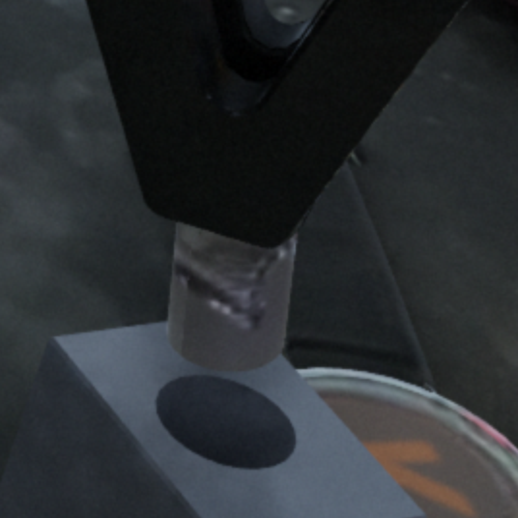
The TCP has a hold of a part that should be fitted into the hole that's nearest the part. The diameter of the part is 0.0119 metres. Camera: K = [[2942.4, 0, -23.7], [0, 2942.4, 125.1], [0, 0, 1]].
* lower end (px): (224, 342)
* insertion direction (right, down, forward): [-0.25, 0.82, 0.51]
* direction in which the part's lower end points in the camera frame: [-0.05, 0.88, 0.47]
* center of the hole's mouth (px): (226, 421)
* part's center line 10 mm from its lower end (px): (233, 257)
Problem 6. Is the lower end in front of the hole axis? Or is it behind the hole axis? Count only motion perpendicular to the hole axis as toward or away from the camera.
behind
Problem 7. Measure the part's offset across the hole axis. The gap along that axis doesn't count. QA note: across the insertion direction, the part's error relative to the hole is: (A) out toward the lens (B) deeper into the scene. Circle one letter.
B
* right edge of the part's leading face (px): (282, 352)
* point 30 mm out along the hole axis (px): (318, 179)
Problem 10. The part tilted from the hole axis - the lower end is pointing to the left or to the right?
right
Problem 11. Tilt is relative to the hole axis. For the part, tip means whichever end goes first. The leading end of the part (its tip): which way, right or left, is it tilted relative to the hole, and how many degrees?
Right, 12°
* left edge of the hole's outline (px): (157, 394)
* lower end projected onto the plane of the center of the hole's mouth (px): (209, 383)
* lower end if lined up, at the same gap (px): (241, 379)
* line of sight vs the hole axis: 56°
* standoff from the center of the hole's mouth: 5.4 mm
